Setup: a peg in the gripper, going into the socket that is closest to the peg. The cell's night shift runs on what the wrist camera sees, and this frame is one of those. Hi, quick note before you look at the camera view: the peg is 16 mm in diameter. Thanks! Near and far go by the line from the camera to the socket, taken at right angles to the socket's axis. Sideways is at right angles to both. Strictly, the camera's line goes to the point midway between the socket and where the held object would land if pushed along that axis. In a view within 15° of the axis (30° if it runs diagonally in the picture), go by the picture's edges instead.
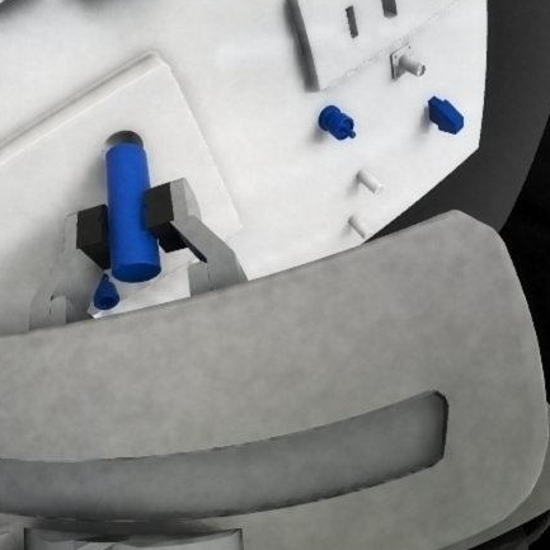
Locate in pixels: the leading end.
x=125, y=156
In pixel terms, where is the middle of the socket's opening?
x=122, y=149
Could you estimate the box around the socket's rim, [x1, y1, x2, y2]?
[102, 131, 142, 167]
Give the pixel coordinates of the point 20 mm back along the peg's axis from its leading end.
x=129, y=199
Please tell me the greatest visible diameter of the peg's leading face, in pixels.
42
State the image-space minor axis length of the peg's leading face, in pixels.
27
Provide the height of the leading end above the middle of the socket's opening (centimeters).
0.6
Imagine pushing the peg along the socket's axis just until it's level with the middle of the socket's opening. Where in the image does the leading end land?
x=121, y=149
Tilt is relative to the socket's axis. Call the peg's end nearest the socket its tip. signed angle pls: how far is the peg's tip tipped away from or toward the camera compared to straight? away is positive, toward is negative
-13°
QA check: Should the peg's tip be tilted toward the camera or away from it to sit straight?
The tip should be tilted 13° away from the camera.
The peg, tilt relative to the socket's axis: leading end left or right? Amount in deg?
17 deg right
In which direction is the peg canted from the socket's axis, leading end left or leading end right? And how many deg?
17 deg right
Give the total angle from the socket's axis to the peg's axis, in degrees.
21
